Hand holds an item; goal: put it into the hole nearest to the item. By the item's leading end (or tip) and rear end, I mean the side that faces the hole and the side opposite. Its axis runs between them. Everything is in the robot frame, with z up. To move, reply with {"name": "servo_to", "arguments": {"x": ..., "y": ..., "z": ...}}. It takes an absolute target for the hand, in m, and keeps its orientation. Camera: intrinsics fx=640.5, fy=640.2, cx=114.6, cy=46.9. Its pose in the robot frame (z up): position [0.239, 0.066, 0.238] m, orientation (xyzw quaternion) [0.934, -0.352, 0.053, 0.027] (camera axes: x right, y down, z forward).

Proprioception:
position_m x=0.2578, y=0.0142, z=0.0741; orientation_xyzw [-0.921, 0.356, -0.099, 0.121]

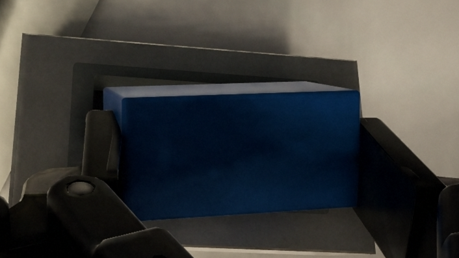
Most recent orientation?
[-0.921, 0.356, -0.099, 0.121]
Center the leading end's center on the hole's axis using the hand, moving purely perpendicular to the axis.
{"name": "servo_to", "arguments": {"x": 0.2581, "y": 0.0146, "z": 0.0739}}
